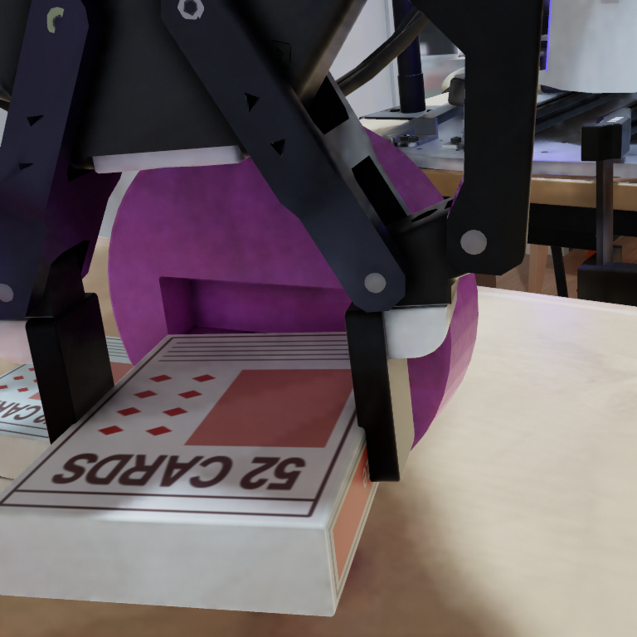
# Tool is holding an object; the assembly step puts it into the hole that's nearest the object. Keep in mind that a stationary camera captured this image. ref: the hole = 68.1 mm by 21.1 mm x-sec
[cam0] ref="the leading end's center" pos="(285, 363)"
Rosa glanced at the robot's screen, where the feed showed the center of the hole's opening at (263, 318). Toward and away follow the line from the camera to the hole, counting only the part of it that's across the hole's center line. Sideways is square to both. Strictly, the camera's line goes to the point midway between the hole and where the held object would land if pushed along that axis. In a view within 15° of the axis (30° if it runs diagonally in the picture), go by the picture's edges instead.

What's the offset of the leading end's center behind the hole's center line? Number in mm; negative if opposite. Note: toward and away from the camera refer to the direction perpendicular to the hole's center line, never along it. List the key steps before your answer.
Leading end at (285, 363), hole at (263, 318)
Gap along the axis ≈ 10.8 mm
Pushed straight in, it lands at (304, 348)
Its miss has a component of 13.8 px toward the viewer
Scale that way ≈ 2.89 px/mm
Offset = 13.8 / 2.89 = 4.8 mm
Final answer: -4.8
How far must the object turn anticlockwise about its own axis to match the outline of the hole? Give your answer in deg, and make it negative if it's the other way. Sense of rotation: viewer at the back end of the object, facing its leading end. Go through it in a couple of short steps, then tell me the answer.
Across its leading end, its midline runs from (171, 364) to (407, 362)
Matched to the hole, that would run from (171, 362) to (407, 364)
So it's rolled about 1° anticlockwise
Final answer: -1
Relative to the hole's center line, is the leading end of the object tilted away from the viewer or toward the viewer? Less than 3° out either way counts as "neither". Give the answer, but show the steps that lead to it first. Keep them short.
If it were straight, the object would be seen about 38° from end-on
It's seen about 28° from end-on
Its back end leans 38 - 28 = 10° toward the viewer, so its leading end points away from the viewer
Final answer: Away
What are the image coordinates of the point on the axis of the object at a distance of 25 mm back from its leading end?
(257, 404)
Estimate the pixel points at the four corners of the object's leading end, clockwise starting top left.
(166, 333), (404, 329), (409, 395), (177, 394)
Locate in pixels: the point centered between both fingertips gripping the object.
(238, 483)
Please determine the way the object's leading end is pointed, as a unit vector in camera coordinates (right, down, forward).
[0.23, -0.35, 0.91]
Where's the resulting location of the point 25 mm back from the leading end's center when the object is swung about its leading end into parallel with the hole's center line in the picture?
(236, 404)
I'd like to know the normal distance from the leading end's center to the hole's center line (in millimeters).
14.0
